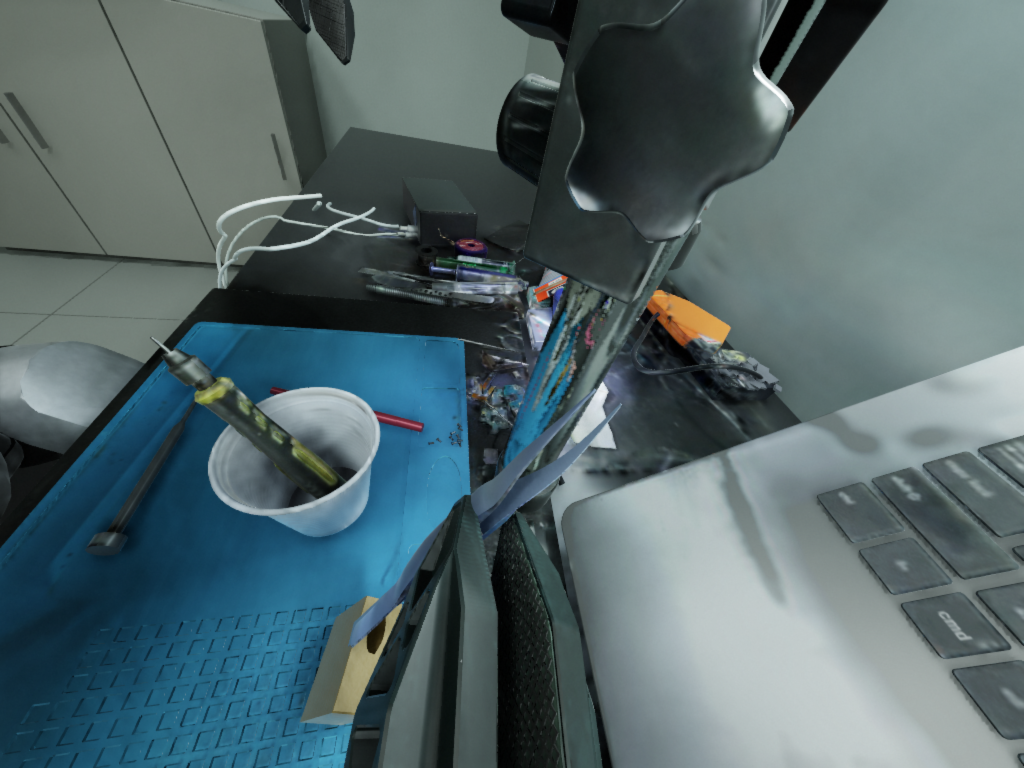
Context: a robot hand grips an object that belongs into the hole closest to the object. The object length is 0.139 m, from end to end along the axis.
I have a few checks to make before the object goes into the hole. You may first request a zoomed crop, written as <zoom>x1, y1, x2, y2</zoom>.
<zoom>280, 580, 410, 710</zoom>
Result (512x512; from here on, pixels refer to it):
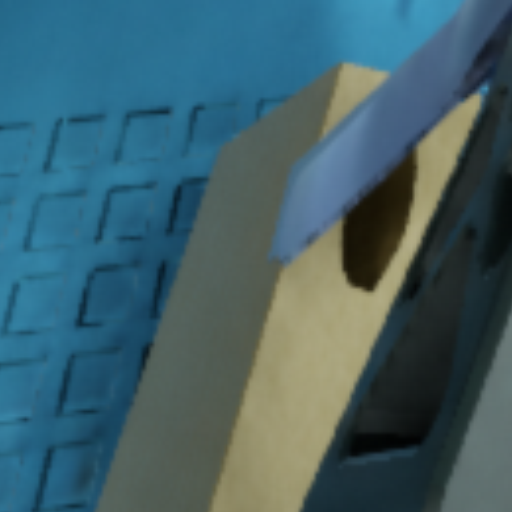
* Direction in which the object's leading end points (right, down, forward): [-0.59, 0.67, 0.45]

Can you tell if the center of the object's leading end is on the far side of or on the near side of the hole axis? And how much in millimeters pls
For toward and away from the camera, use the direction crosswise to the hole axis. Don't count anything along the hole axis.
9 mm to the near side

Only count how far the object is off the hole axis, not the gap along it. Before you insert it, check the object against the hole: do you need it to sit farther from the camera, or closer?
Farther
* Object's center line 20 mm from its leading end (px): (368, 140)
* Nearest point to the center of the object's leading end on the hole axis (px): (387, 199)

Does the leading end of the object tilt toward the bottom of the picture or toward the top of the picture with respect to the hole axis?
Down

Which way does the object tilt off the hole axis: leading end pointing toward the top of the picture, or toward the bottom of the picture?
Down

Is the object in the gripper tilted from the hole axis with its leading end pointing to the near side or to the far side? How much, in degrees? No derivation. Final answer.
2° to the near side

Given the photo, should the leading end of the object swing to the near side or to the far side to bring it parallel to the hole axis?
Far side
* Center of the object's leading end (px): (285, 214)
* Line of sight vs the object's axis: 23°
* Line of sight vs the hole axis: 23°
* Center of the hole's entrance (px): (380, 203)
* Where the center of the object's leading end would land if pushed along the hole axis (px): (279, 218)
